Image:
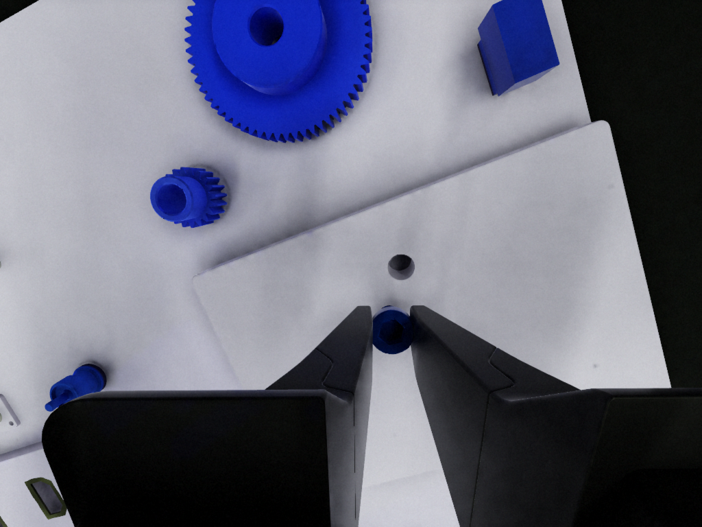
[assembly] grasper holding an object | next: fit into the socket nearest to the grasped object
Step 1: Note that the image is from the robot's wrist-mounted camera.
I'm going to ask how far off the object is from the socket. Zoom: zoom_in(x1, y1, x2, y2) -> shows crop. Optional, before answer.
zoom_in(300, 220, 500, 420)
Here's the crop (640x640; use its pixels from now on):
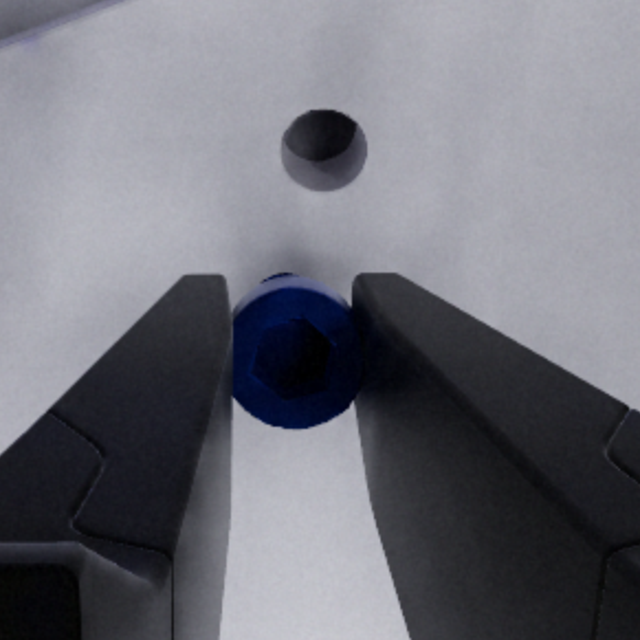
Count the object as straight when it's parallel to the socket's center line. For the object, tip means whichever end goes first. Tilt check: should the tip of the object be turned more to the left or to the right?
right
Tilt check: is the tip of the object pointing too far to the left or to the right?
left
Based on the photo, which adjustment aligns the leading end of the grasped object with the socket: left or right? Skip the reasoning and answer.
Right
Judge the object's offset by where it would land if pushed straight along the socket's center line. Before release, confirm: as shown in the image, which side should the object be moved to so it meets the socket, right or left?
Right
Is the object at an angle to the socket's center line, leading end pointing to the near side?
No
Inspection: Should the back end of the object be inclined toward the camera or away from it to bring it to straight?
The back end should be inclined 12° away from the camera.
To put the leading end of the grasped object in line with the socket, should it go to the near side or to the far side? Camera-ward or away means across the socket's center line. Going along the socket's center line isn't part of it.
Near side
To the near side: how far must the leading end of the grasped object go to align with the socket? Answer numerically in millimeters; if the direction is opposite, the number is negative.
+17
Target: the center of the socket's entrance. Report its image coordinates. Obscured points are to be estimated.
(323, 150)
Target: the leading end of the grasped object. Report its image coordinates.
(285, 308)
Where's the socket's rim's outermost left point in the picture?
(281, 155)
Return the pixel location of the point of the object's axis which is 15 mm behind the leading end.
(290, 333)
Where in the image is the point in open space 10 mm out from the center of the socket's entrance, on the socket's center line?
(328, 173)
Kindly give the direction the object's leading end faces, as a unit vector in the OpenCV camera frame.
[0.07, -0.01, 1.00]
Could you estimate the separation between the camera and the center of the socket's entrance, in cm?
12.7 cm
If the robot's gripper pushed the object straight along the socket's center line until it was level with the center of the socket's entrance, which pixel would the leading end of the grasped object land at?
(285, 304)
